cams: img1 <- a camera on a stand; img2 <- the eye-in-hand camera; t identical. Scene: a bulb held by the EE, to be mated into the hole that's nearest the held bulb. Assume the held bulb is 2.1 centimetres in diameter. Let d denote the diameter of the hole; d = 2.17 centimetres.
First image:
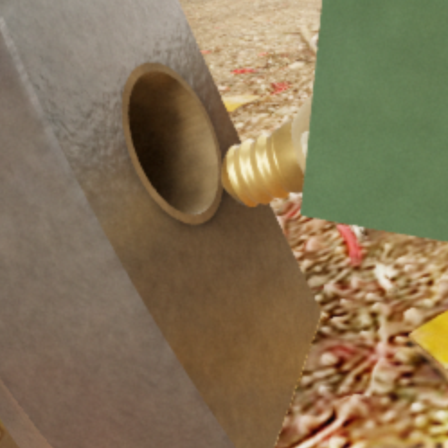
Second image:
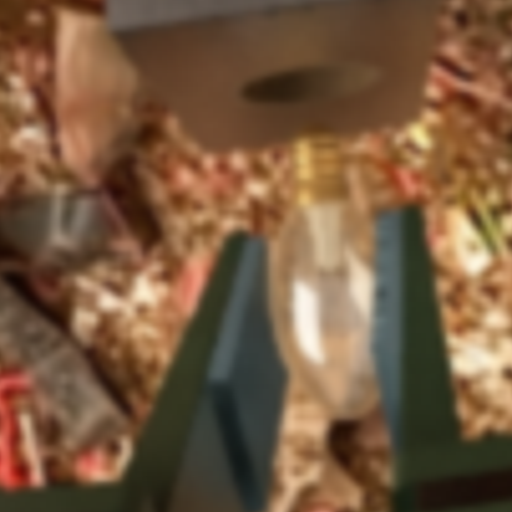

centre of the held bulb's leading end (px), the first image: (227, 181)
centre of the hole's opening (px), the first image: (177, 141)
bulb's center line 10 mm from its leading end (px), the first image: (288, 160)
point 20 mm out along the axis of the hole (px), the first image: (301, 94)
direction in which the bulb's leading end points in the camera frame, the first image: [-0.88, 0.31, 0.35]
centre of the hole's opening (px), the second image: (307, 85)
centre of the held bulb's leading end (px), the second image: (312, 125)
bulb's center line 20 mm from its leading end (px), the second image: (326, 247)
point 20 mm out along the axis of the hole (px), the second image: (325, 210)
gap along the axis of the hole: 5 mm
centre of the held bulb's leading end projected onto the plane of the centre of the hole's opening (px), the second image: (308, 97)
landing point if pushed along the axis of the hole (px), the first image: (199, 190)
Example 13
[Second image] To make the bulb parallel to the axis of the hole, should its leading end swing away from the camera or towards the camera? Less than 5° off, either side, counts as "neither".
neither
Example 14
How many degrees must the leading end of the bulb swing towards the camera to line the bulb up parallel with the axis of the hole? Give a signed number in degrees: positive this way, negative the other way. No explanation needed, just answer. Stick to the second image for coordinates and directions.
1
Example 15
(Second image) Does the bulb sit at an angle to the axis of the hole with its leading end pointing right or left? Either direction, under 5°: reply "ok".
ok
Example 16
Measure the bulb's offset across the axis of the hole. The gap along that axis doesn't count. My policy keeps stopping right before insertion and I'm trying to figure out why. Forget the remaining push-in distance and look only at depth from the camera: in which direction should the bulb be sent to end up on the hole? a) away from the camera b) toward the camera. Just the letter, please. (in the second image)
b
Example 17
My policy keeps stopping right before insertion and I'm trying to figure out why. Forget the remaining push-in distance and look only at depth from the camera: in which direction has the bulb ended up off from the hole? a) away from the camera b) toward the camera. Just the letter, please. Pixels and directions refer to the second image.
a
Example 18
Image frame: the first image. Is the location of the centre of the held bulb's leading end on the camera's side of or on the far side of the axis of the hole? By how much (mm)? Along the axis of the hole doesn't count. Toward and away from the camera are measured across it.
1 mm to the far side
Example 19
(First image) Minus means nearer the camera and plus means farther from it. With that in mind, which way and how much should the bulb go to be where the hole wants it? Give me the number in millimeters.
-1 mm
